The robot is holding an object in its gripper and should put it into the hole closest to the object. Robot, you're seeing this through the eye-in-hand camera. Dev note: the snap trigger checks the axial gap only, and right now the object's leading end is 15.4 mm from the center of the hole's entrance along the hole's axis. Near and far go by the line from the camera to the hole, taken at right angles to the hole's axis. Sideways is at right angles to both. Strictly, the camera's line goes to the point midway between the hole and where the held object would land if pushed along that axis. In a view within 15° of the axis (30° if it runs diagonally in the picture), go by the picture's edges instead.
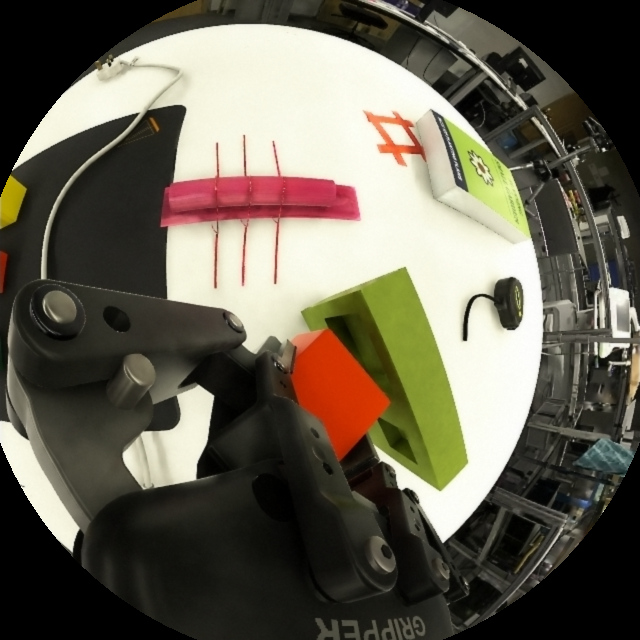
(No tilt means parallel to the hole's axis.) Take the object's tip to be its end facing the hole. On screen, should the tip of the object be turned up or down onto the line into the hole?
down
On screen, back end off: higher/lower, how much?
Lower, 14°
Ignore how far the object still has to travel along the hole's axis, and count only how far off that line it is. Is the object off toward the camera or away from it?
toward
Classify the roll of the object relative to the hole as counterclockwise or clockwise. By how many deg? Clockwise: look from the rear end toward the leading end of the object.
1° counterclockwise
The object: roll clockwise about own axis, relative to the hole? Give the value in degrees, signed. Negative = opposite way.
-1
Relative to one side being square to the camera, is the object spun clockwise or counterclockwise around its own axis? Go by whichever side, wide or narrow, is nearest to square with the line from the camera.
clockwise
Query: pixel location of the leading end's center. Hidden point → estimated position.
(340, 364)
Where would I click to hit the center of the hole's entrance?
(356, 353)
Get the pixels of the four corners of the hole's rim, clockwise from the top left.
(323, 318), (358, 312), (395, 396), (354, 380)
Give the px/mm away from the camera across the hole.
0.6
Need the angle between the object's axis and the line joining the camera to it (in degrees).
75
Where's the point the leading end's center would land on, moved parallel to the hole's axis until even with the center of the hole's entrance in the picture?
(362, 350)
